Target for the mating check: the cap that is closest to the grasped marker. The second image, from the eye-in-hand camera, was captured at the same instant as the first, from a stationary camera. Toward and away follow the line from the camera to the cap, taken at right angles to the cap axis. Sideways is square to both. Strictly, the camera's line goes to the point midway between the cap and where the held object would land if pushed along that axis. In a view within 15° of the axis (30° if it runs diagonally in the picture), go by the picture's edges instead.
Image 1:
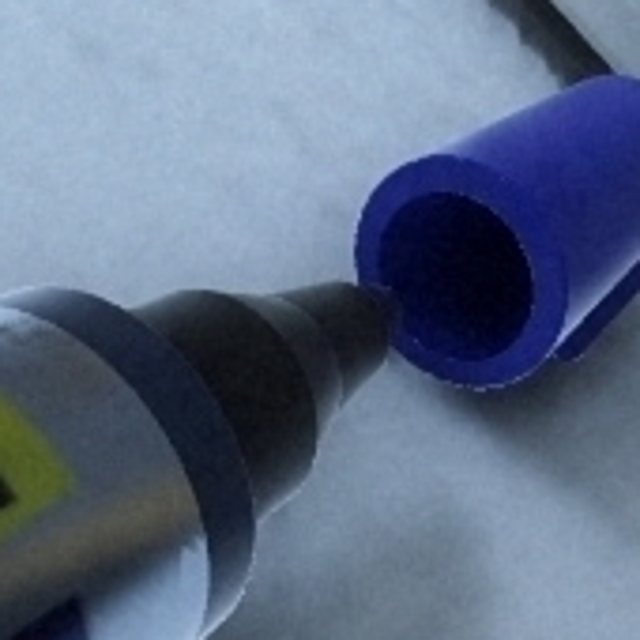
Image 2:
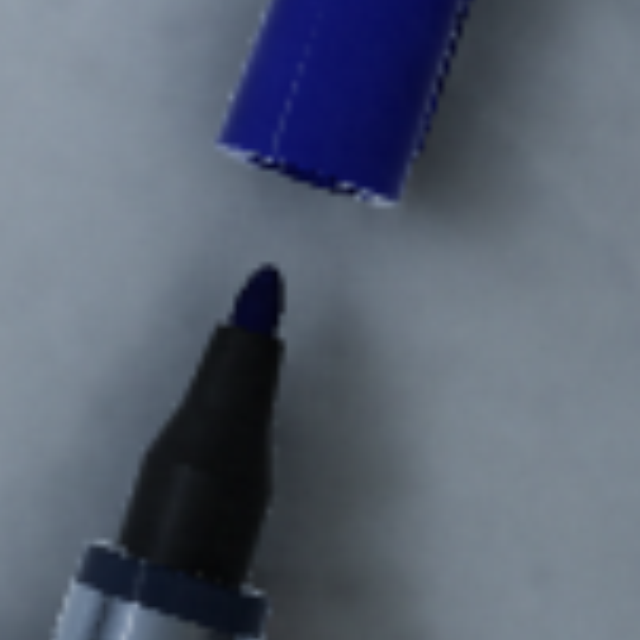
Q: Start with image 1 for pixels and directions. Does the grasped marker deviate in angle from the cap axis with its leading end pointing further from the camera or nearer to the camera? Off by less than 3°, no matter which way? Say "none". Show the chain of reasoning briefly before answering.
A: Leading end at (393, 302)
30 mm back along its center line: (104, 469)
If it were straight, that would be at (83, 519)
The difference has a component of 42.2 px nearer to the camera
At about 11.06 px/mm, that's 42.2 / 11.06 = 3.8 mm
Its tail end leans asin(3.8 / 30) = 7° that way, so its leading end points further from the camera
So: further

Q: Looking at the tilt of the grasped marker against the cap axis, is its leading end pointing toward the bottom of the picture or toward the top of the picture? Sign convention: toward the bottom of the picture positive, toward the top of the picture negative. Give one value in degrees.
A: 3

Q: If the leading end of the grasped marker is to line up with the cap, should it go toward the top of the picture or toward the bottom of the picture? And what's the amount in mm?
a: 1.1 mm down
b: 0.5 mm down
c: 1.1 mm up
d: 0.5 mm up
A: a

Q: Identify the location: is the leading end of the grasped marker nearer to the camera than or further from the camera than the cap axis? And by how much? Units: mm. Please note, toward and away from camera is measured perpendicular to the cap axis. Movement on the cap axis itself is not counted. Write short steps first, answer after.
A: Image 1: leading end at (393, 302), cap at (452, 279)
Image 2: leading end at (272, 264), cap at (304, 176)
Let g be the gap along the axis, d the offset away from image 1's camera, and s the offset downward in image 1
s ≈ -1.1 mm
In image 1 it looks 4.3 mm out along the axis: 0.59 g + 0.81 d + 0.01 s = 4.3
In image 2 it looks 9.0 mm out along the axis: 1.0 g + 0.06 d + 0.04 s = 9.0
Solving: g = 9.1 mm, d = -1.3 mm
So: 1.3 mm nearer
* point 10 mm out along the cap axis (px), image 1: (384, 329)
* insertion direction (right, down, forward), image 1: [0.53, -0.49, 0.69]
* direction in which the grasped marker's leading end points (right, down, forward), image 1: [0.47, -0.40, 0.78]
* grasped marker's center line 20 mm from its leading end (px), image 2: (211, 463)
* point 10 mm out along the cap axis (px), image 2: (270, 273)
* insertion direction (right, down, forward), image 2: [0.32, -0.95, -0.05]
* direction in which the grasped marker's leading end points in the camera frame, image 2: [0.30, -0.95, 0.09]
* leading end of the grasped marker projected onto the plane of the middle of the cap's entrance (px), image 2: (303, 174)
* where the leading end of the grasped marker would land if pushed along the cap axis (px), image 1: (455, 258)

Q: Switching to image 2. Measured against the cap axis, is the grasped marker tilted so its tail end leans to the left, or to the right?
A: right

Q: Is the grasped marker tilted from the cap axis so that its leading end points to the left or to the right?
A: left
